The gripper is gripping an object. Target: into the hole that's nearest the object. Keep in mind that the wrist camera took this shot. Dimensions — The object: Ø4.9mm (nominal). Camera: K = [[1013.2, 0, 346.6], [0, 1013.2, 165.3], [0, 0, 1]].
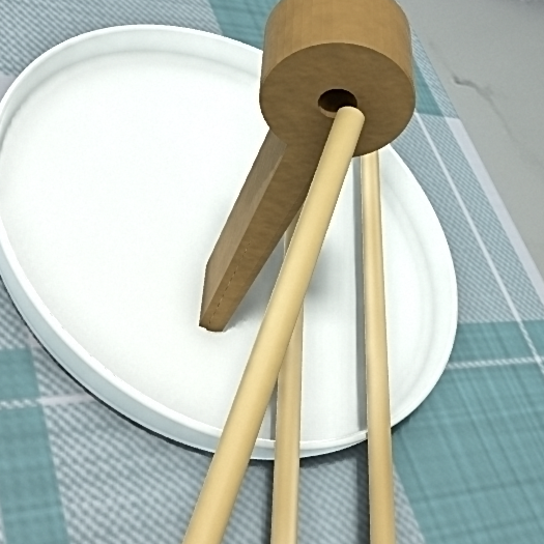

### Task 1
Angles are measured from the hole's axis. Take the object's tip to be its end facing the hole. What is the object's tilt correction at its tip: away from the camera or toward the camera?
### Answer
The tip needs 12.3° away from the camera.

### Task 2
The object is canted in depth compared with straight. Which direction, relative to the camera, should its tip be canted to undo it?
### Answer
Away from the camera

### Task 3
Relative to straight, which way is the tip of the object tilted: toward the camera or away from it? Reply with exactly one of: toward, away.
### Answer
toward

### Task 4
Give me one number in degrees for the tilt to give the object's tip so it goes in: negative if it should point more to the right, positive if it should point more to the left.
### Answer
+16.2°

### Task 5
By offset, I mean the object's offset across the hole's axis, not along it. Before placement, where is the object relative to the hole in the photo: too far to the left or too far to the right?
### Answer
It's too far to the right.

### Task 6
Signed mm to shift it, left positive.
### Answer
3 mm

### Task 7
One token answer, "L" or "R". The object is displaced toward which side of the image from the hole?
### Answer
R
